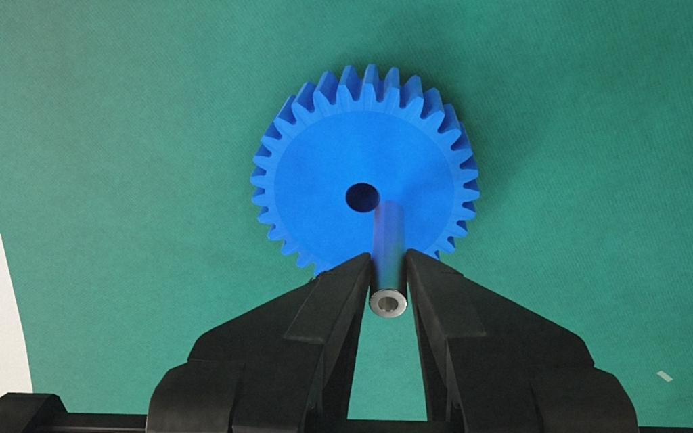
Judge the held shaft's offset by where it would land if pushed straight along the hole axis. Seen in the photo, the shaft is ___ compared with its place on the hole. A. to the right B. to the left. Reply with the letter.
A
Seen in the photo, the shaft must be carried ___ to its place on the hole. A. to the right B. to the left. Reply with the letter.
B
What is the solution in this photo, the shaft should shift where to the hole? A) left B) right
A
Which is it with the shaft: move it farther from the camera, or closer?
Move it farther from the camera, 1.2 mm.
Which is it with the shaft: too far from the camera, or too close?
Too close to the camera, 1.2 mm.
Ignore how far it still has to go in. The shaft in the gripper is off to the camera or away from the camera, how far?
To the camera, 1.2 mm.
